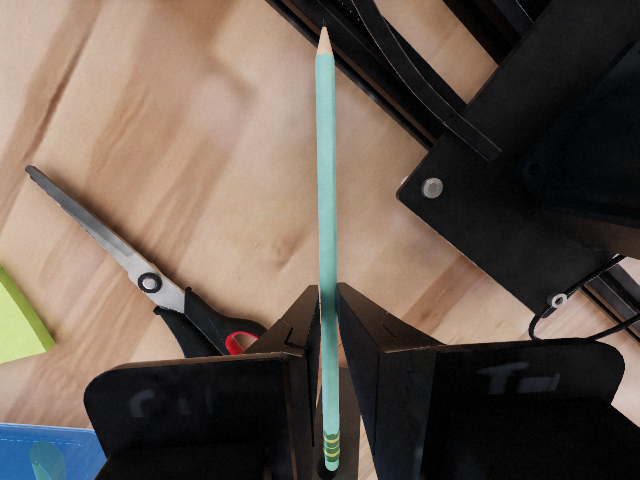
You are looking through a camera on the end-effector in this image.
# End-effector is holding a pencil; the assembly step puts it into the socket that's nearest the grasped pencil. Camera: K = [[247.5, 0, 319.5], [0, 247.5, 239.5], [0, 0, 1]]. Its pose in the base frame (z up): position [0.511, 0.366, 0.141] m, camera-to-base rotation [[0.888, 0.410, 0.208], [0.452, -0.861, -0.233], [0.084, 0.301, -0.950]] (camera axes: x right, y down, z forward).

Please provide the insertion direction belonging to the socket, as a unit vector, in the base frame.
[0.45, -0.89, 0.00]
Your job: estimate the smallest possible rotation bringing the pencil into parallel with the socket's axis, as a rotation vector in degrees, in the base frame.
[10, 5, 0]
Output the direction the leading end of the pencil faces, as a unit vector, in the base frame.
[0.45, -0.87, 0.19]
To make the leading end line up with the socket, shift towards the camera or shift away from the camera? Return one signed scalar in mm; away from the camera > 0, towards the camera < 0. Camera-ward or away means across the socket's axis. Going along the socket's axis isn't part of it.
0.3
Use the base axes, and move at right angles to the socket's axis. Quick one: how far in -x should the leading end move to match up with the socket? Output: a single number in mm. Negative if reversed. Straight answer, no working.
2.0
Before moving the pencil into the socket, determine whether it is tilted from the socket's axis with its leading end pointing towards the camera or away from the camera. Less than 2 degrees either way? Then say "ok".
towards
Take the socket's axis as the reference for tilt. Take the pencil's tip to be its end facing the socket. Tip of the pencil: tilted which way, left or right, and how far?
2° to the right
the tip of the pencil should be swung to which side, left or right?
left
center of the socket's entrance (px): x=326, y=468
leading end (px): x=331, y=465
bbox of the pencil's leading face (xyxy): [325, 458, 338, 472]
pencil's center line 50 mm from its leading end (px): x=330, y=364
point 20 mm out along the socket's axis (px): x=327, y=437
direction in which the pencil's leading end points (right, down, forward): [0.02, 0.99, 0.12]
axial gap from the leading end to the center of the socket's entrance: 2.8 mm
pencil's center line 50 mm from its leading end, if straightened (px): x=333, y=381
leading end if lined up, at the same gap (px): x=326, y=464
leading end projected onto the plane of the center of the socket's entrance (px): x=331, y=469
